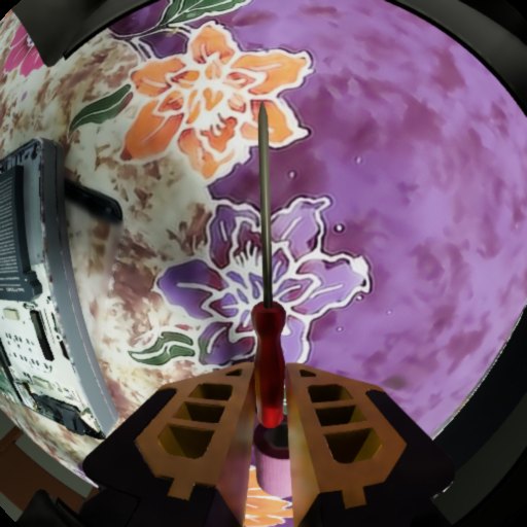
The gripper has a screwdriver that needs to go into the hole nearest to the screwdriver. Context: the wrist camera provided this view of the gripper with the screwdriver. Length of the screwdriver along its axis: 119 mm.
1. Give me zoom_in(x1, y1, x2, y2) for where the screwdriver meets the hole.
zoom_in(200, 350, 350, 500)
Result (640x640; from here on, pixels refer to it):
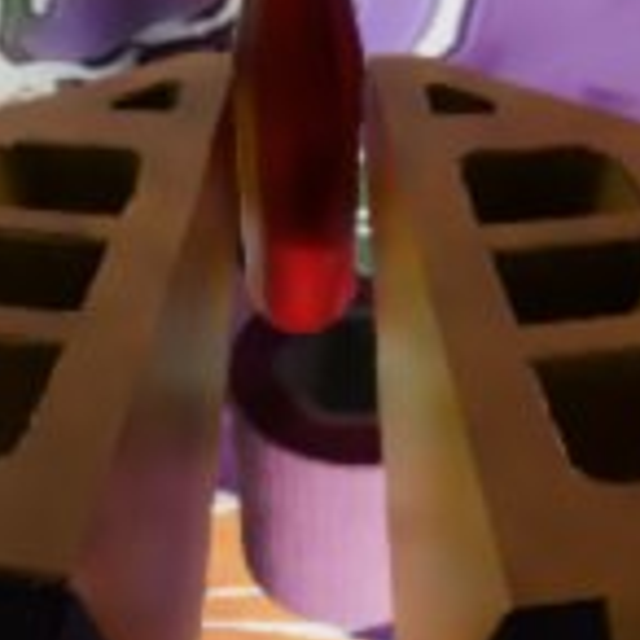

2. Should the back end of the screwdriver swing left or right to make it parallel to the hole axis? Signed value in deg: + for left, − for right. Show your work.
Leading end at (302, 307)
30 mm back along its center line: (297, 102)
If it were straight, that would be at (300, 84)
The difference has a component of 1.1 px left
At about 11.56 px/mm, that's 1.1 / 11.56 = 0.1 mm
Its back end leans asin(0.1 / 30) = 0° that way
=> 0

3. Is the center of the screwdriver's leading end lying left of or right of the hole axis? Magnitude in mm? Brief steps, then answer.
Leading end at (302, 307), hole at (362, 363)
Gap along the axis ≈ 6.1 mm
Pushed straight in, it lands at (302, 343)
Its miss has a component of 60.4 px left
Scale that way ≈ 9.59 px/mm
Offset = 60.4 / 9.59 = 6.3 mm
=> Left, 6.3 mm

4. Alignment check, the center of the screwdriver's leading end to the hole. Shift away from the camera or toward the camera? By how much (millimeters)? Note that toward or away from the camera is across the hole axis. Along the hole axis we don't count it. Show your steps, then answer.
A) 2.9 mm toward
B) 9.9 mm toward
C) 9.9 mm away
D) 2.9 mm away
Leading end at (302, 307), hole at (362, 363)
Gap along the axis ≈ 6.1 mm
Pushed straight in, it lands at (302, 343)
Its miss has a component of 20.2 px away from the camera
Scale that way ≈ 6.87 px/mm
Offset = 20.2 / 6.87 = 2.9 mm
=> A

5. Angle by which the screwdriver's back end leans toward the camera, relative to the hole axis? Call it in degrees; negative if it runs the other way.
5

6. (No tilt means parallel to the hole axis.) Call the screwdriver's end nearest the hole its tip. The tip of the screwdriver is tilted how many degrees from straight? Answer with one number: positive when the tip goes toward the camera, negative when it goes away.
-5°

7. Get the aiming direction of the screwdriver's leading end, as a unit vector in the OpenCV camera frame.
[0.03, 0.96, 0.28]

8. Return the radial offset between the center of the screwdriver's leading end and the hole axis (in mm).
7.0 mm
